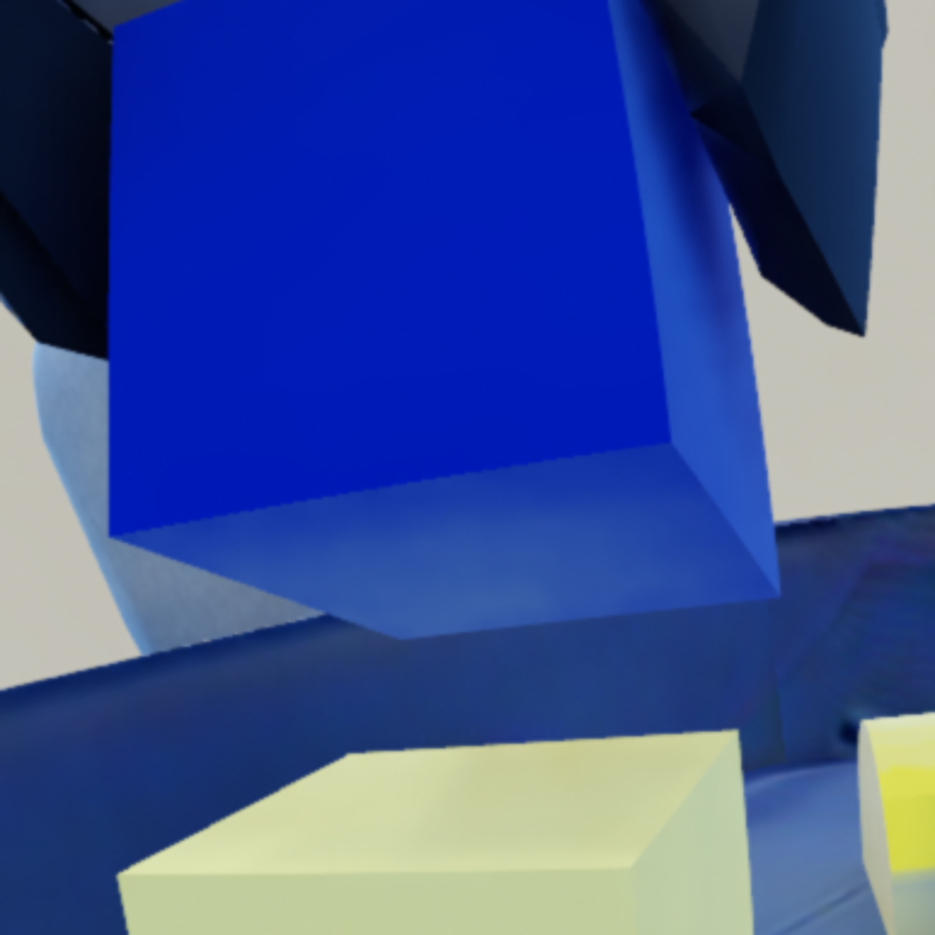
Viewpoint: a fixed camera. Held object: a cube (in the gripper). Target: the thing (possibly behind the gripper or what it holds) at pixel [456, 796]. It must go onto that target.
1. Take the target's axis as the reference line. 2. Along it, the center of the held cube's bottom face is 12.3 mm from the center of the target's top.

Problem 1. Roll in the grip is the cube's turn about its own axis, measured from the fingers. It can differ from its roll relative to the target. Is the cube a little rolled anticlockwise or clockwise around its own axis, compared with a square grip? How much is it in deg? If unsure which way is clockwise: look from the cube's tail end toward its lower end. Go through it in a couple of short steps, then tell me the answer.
Across its lower end, its midline runs from (282, 597) to (739, 538)
Square in the fingers, that would run from (283, 598) to (739, 537)
So it's rolled about 1° anticlockwise
Answer: anticlockwise, 1°

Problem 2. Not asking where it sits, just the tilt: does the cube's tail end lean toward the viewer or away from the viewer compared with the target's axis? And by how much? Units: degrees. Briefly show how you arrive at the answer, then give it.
If it were straight, the cube would be seen about 87° from end-on
It's seen about 103° from end-on
Its tail end leans 103 - 87 = 16° away from the viewer, so its lower end points toward the viewer
Answer: away, 16°

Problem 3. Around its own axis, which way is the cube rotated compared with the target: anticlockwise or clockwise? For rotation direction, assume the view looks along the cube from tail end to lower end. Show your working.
Across its lower end, its midline runs from (282, 597) to (739, 538)
Matched to the target, that would run from (286, 599) to (738, 535)
So it's rolled about 2° anticlockwise
Answer: anticlockwise

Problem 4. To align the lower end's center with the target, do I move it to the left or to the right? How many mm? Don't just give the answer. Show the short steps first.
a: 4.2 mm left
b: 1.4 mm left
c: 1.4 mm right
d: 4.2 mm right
Lower end at (498, 568), target at (456, 796)
Gap along the axis ≈ 12.3 mm
Pushed straight on, it lands at (529, 783)
Its miss has a component of 73.8 px to the right
Scale that way ≈ 17.68 px/mm
Offset = 73.8 / 17.68 = 4.2 mm
Answer: a

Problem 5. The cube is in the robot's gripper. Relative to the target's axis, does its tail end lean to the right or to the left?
right

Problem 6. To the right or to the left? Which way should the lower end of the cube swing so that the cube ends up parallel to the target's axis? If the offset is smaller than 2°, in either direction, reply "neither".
right

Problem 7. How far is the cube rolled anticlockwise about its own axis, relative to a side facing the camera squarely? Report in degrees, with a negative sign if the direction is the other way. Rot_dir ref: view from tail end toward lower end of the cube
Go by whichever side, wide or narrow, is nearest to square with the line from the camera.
-18

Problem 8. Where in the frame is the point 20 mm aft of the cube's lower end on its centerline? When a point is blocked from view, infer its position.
(472, 242)

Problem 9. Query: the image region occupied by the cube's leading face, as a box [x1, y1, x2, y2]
[108, 442, 781, 639]

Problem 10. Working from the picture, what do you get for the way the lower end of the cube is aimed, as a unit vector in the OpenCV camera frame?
[0.03, 0.99, -0.10]
